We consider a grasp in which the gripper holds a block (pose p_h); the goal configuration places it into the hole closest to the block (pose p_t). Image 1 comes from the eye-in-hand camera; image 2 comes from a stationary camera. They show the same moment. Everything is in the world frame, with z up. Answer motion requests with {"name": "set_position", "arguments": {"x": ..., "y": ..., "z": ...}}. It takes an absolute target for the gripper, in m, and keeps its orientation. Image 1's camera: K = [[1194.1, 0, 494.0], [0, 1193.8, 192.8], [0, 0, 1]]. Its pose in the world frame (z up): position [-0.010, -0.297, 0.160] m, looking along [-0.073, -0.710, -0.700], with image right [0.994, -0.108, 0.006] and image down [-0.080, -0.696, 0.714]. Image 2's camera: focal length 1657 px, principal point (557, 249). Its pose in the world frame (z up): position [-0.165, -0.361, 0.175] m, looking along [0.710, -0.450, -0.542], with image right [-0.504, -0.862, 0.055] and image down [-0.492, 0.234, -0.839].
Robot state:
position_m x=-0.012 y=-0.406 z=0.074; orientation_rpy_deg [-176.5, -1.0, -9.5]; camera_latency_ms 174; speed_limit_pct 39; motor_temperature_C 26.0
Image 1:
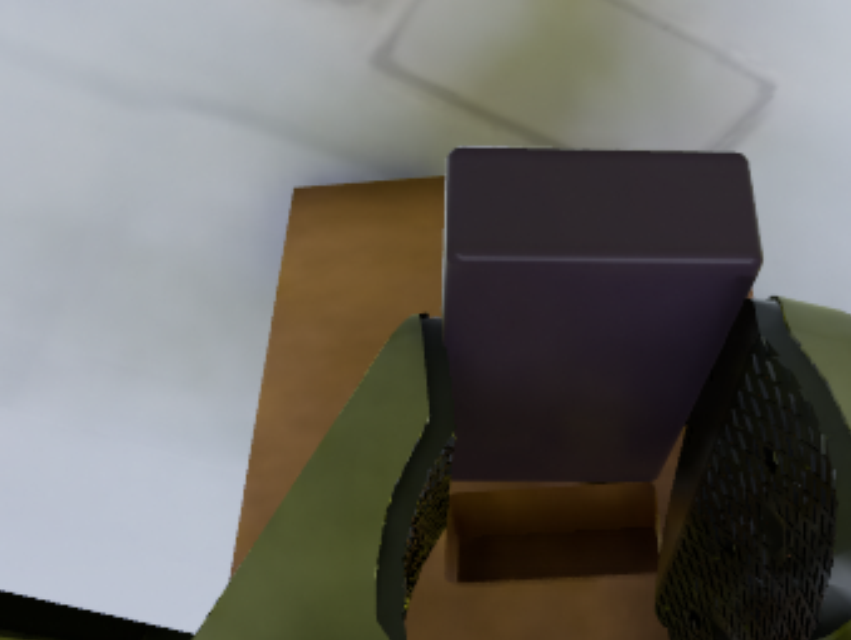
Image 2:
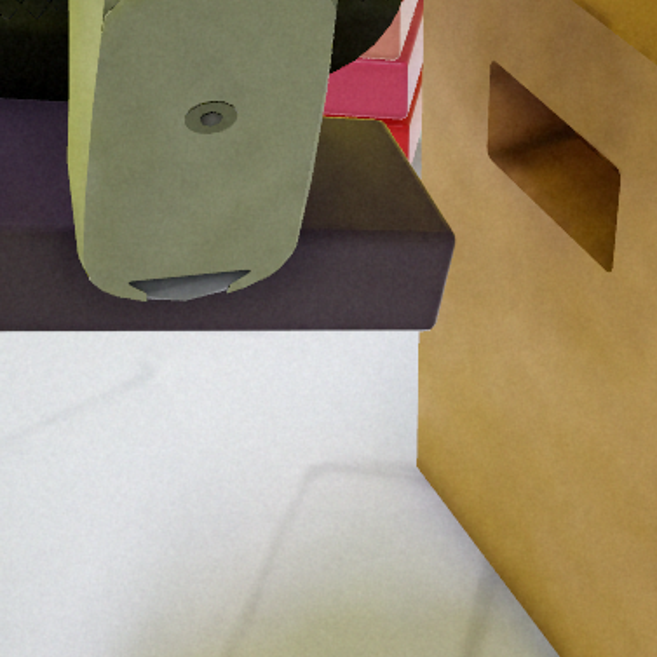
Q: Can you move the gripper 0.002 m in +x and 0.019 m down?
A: {"name": "set_position", "arguments": {"x": -0.010, "y": -0.406, "z": 0.055}}
